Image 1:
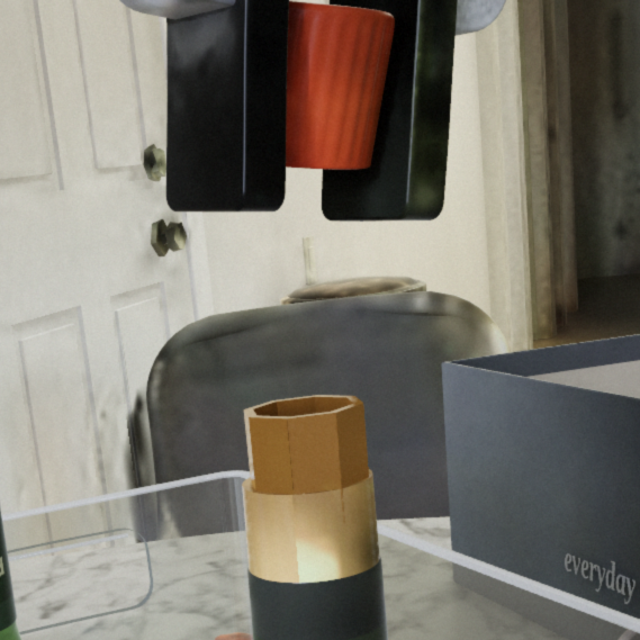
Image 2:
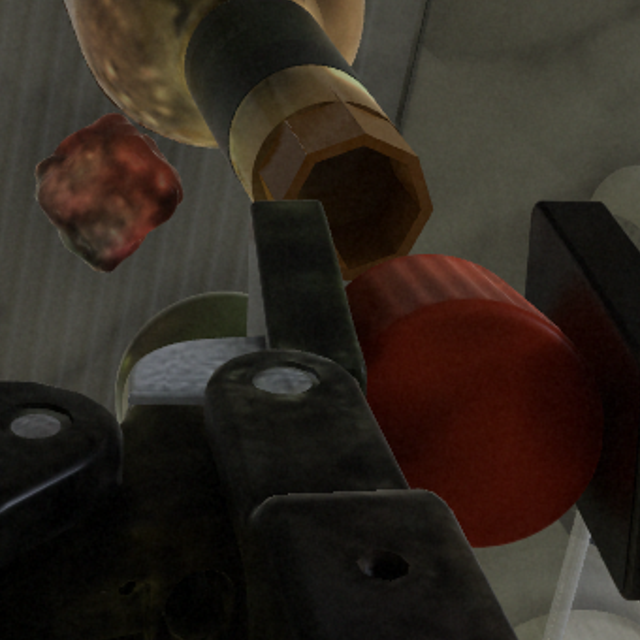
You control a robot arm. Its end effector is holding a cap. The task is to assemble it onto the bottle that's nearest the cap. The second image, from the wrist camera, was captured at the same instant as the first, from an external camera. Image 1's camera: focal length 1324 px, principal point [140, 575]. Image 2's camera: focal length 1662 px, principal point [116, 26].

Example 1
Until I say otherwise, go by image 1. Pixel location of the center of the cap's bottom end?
[291, 161]

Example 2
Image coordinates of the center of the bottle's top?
[302, 406]

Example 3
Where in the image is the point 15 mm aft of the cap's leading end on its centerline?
[301, 53]

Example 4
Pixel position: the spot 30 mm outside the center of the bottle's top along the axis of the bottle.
[285, 206]

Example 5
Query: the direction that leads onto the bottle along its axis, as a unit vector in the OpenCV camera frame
[0.12, 0.95, 0.28]

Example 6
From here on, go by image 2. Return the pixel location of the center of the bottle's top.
[356, 208]

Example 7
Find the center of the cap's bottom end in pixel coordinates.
[428, 365]

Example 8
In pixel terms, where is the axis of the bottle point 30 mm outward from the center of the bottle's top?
[433, 325]

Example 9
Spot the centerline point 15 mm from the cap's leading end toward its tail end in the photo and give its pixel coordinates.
[461, 421]

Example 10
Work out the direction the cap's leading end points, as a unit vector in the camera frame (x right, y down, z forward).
[-0.01, -0.13, 0.99]

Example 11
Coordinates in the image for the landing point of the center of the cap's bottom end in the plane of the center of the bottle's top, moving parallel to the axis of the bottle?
[336, 217]

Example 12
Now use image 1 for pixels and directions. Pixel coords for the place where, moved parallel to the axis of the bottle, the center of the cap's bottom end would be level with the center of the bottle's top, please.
[311, 402]

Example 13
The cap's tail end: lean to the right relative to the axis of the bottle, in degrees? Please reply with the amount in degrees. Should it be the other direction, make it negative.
+11

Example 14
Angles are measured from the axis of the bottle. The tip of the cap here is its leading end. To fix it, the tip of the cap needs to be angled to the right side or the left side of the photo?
It needs to be angled to the right side.

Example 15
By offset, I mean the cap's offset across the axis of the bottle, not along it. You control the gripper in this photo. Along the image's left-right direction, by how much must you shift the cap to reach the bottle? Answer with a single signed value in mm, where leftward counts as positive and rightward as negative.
+1 mm

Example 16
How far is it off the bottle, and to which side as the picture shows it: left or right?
1 mm to the right

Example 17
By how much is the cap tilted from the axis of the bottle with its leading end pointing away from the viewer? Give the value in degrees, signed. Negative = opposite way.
+4

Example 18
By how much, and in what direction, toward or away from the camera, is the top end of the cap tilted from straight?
4° toward the camera

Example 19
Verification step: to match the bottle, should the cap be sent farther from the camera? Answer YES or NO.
NO

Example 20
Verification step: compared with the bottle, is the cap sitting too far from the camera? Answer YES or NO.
YES

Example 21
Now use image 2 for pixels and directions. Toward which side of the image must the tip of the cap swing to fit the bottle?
Left
